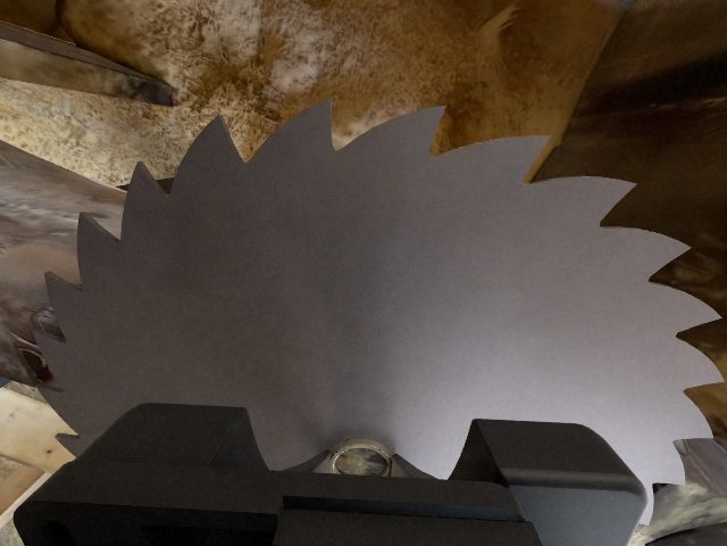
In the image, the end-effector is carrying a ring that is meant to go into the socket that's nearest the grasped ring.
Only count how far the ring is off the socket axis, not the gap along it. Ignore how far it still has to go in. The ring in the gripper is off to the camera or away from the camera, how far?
To the camera, 1.8 mm.

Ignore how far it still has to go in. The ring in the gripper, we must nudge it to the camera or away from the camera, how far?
Away from the camera, 1.8 mm.

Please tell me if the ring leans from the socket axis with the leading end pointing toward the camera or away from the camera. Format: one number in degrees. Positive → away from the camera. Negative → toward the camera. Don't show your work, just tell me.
+4

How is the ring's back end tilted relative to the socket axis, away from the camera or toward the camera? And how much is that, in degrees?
toward, 4 deg
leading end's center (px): x=361, y=462
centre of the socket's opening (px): x=360, y=460
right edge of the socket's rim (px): x=392, y=462
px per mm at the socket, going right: 2.1
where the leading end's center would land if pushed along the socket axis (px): x=361, y=457
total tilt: 4 deg
